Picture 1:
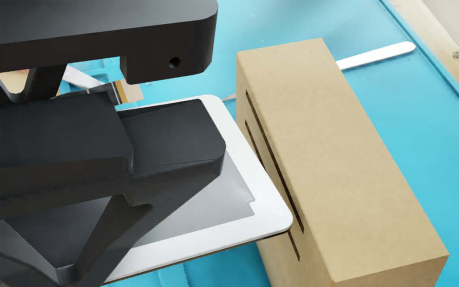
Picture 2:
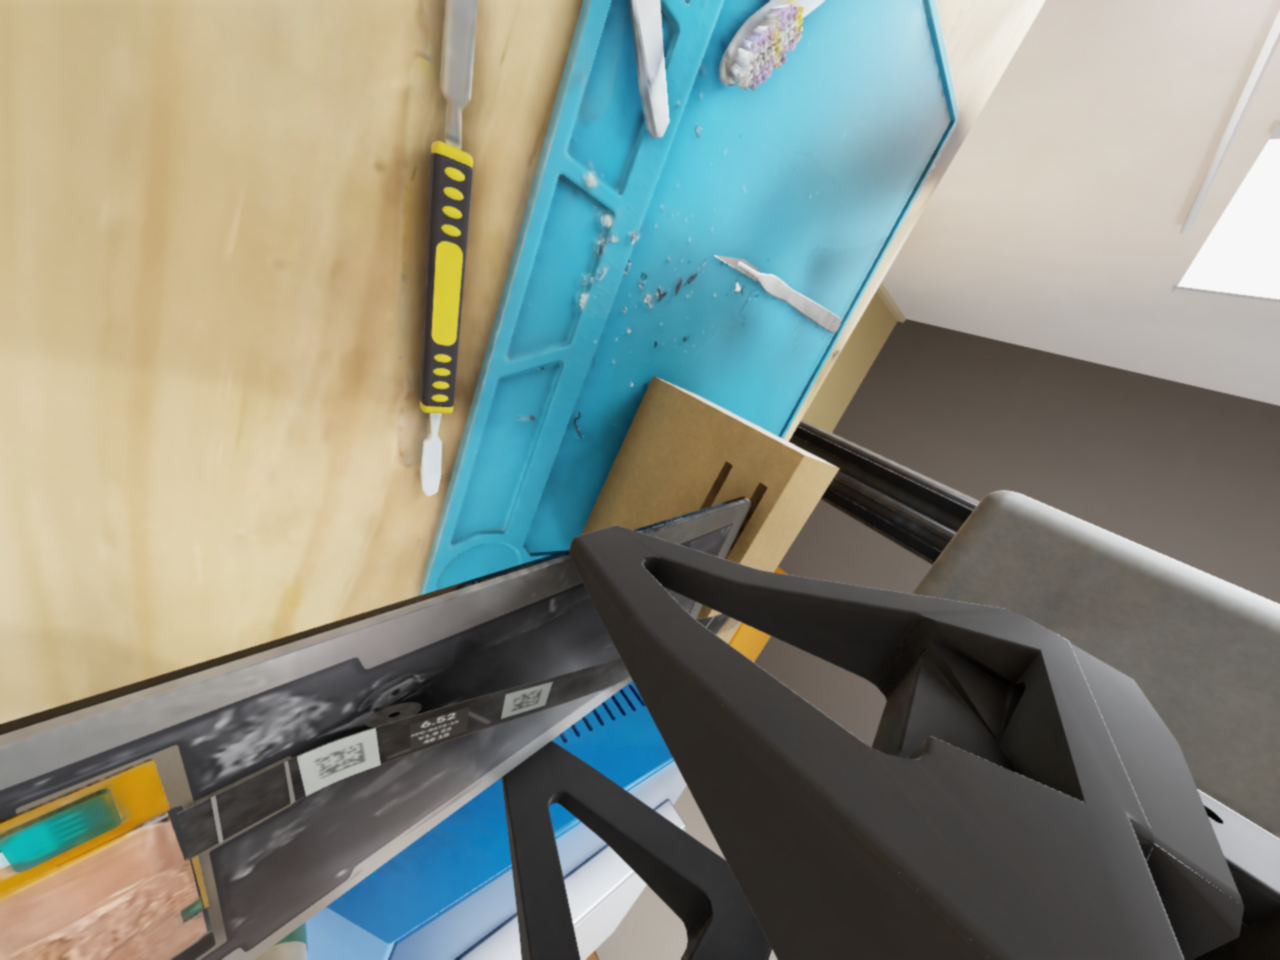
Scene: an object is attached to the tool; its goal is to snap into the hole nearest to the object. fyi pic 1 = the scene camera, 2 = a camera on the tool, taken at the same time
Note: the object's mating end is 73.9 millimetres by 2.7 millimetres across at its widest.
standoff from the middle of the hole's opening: 8.1 mm

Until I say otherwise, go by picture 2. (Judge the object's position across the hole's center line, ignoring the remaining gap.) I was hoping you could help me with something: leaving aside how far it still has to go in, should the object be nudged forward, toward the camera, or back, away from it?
back

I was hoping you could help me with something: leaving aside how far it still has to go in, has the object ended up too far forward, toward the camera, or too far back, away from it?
forward
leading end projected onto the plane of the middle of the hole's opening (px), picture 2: (724, 573)
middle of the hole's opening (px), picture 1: (271, 154)

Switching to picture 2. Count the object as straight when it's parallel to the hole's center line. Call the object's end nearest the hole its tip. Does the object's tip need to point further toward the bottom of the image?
Yes
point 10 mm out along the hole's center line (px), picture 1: (247, 159)
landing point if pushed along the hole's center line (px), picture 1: (274, 150)
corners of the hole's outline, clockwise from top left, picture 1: (245, 87), (304, 228), (303, 234), (245, 95)
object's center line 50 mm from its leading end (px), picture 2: (632, 620)
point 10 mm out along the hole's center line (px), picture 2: (705, 563)
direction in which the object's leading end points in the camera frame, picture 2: [0.64, -0.10, 0.76]
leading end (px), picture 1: (254, 154)
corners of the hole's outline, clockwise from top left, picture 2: (759, 482), (768, 487), (682, 633), (676, 626)

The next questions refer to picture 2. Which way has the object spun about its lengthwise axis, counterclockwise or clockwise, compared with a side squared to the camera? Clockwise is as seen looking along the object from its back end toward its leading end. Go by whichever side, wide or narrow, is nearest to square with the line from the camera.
counterclockwise
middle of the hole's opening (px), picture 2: (719, 561)
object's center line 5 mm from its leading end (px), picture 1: (242, 157)
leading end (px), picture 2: (714, 574)
